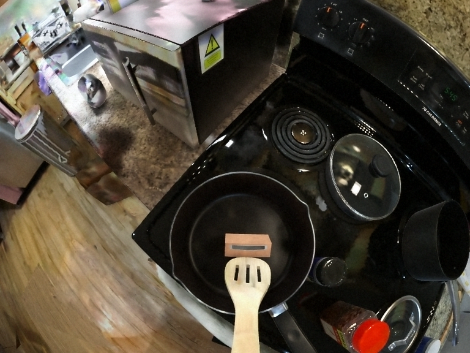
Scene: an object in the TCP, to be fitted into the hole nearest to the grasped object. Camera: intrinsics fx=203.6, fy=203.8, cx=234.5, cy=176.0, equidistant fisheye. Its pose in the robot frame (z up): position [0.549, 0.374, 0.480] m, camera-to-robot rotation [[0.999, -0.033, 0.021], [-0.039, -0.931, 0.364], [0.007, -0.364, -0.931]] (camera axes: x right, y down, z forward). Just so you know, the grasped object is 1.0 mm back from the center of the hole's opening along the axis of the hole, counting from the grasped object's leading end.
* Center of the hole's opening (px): (248, 247)
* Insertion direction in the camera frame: [-0.03, -0.15, 0.99]
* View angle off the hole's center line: 29°
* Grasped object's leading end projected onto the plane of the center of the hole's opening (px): (248, 258)
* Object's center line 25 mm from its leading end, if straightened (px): (249, 268)

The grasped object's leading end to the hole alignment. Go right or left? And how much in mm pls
3.0 mm right

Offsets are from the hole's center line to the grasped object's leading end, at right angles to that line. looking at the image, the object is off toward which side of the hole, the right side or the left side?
the left side

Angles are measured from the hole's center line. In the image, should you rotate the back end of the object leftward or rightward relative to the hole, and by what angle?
Rightward, 4°

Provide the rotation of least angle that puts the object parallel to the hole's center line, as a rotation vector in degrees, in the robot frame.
[5, 4, 3]

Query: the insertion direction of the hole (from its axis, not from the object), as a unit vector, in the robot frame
[0.00, 0.50, -0.86]

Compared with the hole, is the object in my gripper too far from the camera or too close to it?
It's too far from the camera.

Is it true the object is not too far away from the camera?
No

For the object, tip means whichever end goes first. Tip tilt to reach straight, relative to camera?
6° toward the camera.

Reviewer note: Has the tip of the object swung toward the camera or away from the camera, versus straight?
The tip has swung 6° away from the camera.
